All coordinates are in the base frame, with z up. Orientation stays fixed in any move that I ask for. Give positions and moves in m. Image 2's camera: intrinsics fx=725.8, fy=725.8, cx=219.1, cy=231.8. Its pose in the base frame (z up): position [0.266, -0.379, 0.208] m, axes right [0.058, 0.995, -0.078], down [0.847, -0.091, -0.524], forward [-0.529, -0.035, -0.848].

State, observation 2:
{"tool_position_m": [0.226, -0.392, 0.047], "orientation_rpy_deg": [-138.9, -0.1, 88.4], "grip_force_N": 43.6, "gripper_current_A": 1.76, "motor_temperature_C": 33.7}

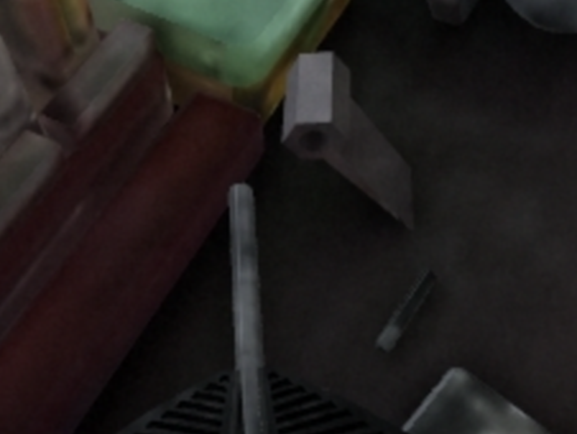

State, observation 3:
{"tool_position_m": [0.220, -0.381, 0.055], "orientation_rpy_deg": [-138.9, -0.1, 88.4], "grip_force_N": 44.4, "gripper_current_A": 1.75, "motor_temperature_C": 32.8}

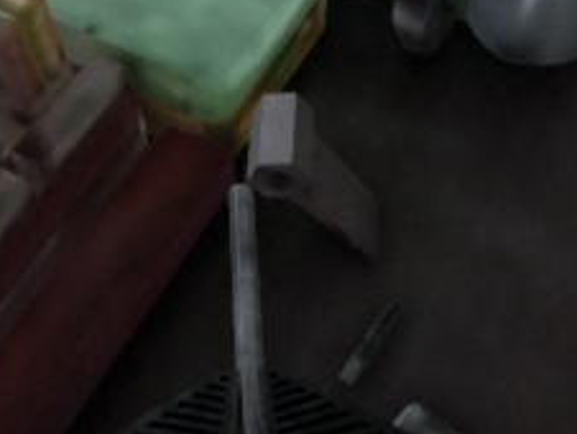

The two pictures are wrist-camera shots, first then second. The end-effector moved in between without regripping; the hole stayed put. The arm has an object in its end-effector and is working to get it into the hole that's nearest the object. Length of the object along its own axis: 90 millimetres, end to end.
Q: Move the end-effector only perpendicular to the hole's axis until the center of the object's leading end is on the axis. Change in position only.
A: [0.002, 0.010, -0.002]
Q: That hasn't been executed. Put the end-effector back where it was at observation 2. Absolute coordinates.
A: [0.226, -0.392, 0.047]
